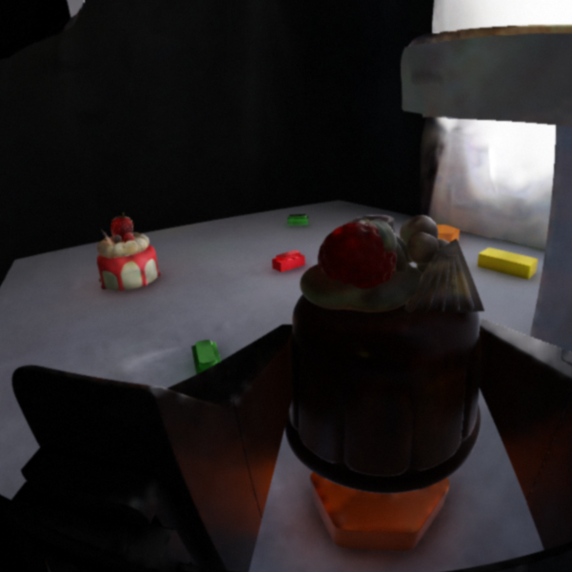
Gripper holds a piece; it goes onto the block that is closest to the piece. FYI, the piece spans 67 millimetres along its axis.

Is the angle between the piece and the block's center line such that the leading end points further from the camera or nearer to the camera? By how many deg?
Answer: 0°
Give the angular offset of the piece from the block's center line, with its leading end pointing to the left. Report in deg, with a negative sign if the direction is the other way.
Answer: -1
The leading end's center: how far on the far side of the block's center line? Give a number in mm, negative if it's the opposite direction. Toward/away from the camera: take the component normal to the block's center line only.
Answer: +3.5
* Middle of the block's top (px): [380, 480]
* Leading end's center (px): [384, 419]
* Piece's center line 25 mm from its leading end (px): [387, 357]
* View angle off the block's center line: 37°
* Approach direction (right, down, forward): [0.01, 0.96, 0.29]
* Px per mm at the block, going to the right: 2.7
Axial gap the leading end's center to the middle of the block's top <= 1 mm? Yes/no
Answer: No
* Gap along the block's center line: 29.3 mm
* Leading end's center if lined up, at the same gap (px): [385, 426]
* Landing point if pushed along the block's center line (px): [379, 473]
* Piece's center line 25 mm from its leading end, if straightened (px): [388, 357]
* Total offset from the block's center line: 3.6 mm
